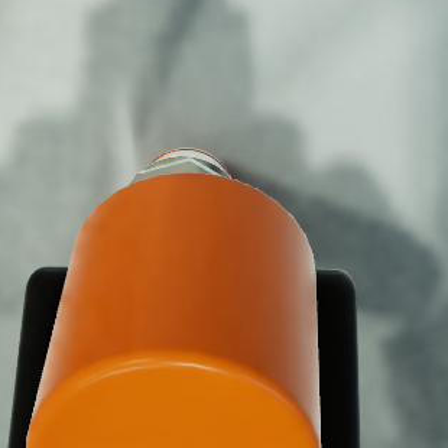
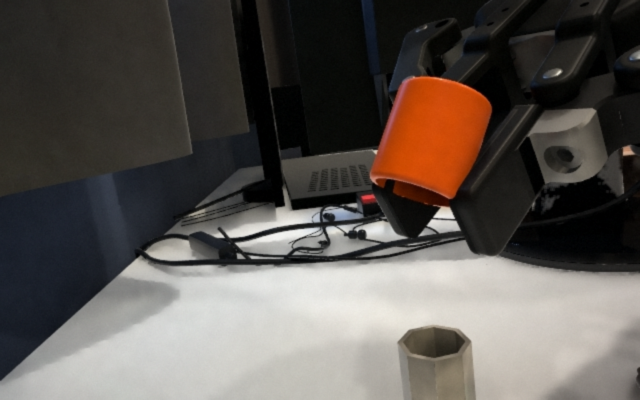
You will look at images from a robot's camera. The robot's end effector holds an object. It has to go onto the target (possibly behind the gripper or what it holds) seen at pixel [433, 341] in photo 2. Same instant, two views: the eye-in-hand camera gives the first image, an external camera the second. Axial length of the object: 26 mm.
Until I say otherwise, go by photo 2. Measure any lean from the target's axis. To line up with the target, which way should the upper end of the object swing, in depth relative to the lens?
Toward the lens

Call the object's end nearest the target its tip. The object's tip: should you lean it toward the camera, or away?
away

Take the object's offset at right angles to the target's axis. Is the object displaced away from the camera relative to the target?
Yes

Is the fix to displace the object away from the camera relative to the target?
No

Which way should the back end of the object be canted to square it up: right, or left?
It should be canted left.

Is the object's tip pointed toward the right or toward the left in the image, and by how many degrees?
Toward the left, 22.7°

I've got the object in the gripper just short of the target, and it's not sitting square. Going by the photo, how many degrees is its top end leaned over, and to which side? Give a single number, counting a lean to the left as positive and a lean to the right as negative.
-22.7°

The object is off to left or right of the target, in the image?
Left

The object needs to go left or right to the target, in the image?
Right

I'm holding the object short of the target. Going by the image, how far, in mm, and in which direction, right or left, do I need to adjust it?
1.3 mm, right
